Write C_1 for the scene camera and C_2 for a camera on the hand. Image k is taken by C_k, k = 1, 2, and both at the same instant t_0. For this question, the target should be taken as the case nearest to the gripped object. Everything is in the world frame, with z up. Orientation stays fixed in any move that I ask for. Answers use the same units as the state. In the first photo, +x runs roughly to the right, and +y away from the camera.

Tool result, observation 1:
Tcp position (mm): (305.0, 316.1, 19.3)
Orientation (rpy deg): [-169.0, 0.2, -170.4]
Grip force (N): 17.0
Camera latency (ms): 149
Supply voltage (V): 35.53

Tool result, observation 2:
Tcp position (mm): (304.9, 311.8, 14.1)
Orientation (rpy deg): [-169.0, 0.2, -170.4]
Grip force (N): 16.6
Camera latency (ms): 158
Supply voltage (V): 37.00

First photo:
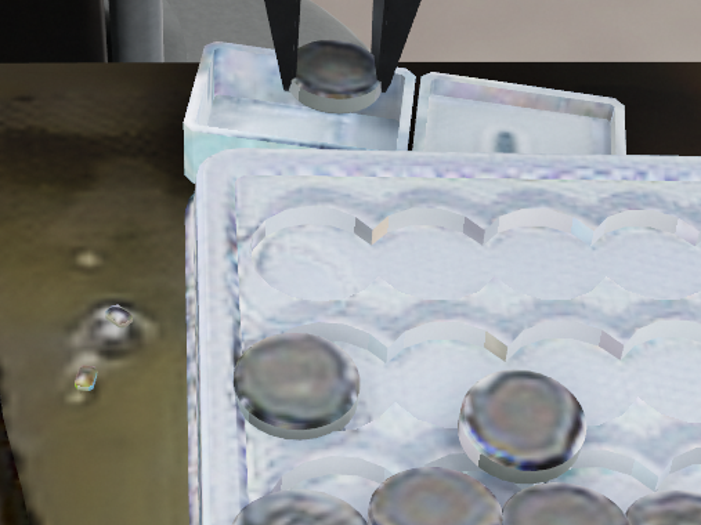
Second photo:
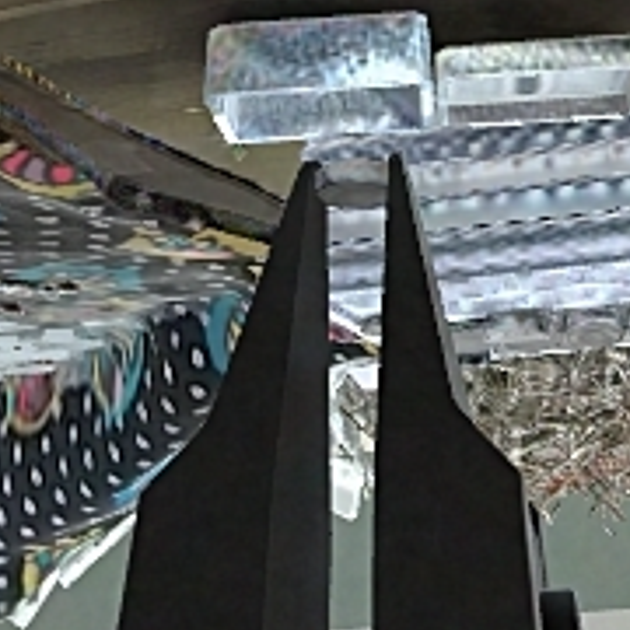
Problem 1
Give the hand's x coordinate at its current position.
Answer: 304.9
